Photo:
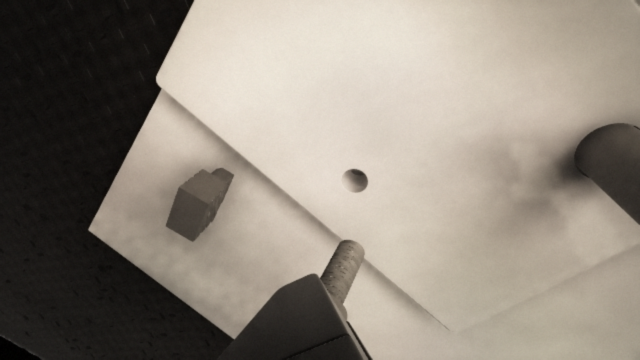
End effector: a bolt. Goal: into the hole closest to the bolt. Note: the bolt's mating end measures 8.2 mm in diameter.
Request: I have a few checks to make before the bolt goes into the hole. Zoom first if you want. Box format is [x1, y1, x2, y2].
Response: [250, 140, 470, 360]
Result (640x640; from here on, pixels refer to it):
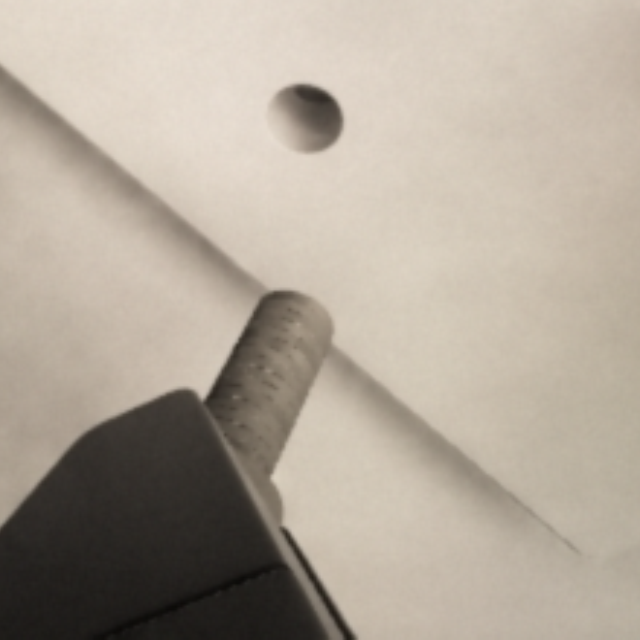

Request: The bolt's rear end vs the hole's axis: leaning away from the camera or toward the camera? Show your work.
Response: If it were straight, the bolt would be seen about 39° from end-on
It's seen about 49° from end-on
Its rear end leans 49 - 39 = 10° away from the camera, so its leading end points toward the camera
Final answer: Away

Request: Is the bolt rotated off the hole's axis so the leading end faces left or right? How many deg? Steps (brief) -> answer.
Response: Leading end at (295, 320)
10 mm back along its center line: (258, 394)
If it were straight, that would be at (279, 389)
The difference has a component of 18.1 px left
At about 10.99 px/mm, that's 18.1 / 10.99 = 1.6 mm
Its rear end leans asin(1.6 / 10) = 9° that way, so its leading end points right
Final answer: Right, 9°

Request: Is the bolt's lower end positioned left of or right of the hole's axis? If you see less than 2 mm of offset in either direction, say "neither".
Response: Right

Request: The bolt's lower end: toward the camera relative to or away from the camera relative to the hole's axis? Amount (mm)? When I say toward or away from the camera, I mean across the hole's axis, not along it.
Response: Away, 8.8 mm

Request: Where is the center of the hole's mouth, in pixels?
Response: (303, 120)

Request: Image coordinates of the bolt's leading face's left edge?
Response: (257, 304)

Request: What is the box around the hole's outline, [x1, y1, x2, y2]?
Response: [266, 85, 341, 153]

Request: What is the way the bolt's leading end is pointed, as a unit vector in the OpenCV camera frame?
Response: [0.41, -0.52, 0.75]

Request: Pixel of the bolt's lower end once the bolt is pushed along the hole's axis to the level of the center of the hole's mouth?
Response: (326, 192)
